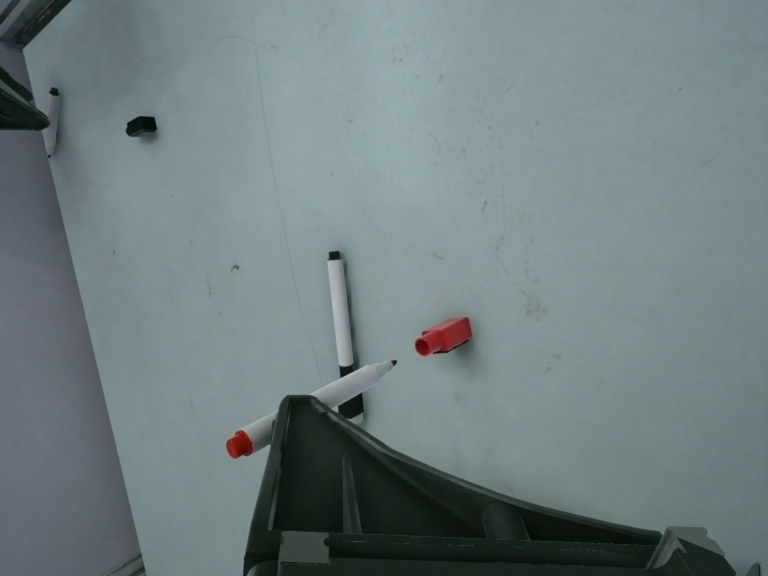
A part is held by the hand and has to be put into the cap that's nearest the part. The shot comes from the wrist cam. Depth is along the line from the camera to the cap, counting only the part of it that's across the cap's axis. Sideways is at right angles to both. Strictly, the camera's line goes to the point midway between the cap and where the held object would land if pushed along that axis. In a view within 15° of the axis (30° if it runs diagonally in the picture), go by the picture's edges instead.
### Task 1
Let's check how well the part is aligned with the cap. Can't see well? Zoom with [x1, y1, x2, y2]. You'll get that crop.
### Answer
[340, 300, 440, 400]
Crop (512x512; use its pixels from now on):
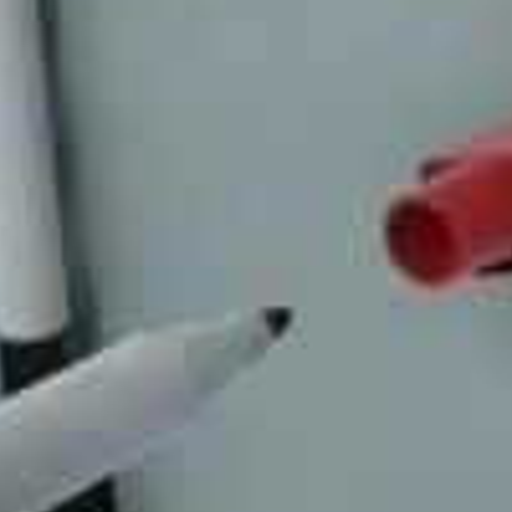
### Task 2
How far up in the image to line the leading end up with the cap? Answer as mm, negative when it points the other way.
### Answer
0.2
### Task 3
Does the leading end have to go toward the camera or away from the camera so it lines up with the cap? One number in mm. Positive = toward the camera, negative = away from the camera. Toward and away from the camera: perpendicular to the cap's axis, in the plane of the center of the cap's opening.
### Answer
9.8
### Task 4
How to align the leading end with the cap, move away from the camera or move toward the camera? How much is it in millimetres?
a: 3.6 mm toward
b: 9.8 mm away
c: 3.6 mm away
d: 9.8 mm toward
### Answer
d
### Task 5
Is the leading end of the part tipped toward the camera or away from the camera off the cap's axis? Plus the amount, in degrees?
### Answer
away, 1°
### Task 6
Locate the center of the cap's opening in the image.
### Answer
(421,241)
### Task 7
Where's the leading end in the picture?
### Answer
(287,314)
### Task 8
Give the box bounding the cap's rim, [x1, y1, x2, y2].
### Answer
[388, 202, 455, 280]
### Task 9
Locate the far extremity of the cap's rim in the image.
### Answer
(394,256)
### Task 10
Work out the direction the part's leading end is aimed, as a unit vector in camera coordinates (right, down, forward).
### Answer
[0.63, -0.22, 0.75]
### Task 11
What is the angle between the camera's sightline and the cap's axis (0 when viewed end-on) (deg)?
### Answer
41°
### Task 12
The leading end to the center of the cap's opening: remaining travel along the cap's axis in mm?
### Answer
9.9 mm
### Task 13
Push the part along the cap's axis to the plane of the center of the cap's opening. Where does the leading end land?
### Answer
(353,280)
